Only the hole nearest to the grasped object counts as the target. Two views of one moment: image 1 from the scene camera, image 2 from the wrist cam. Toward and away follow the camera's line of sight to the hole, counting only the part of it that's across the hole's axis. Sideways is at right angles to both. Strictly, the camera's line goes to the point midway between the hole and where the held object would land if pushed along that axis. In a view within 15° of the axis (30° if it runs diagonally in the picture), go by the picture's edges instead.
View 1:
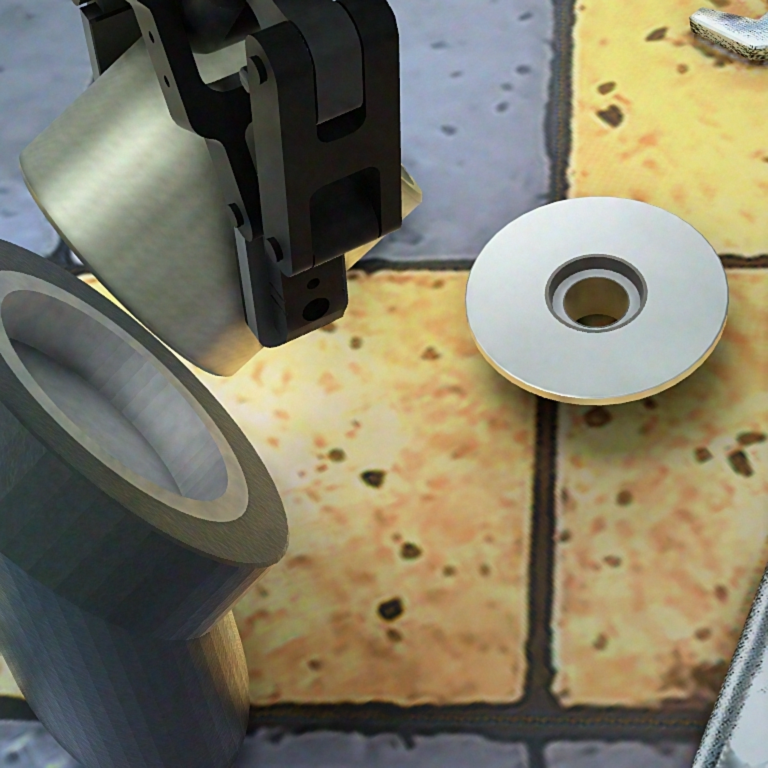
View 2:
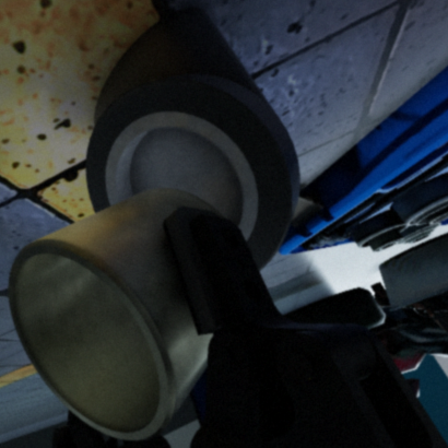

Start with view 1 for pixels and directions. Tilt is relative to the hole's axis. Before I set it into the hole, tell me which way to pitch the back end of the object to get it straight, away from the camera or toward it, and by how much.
Toward the camera by 6°

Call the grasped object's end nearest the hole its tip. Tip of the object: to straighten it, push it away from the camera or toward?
Away

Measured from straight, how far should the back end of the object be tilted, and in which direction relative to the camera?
6°, toward the camera

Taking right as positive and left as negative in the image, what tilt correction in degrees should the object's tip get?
4°

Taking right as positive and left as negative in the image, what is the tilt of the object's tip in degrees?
-4°

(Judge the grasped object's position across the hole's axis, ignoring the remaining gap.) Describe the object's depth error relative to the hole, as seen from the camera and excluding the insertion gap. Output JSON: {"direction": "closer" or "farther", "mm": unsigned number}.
{"direction": "closer", "mm": 14}

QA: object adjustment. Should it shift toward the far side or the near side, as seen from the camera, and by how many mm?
Far side, 14 mm

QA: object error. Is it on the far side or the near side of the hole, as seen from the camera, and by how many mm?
Near side, 14 mm

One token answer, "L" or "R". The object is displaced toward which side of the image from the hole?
L
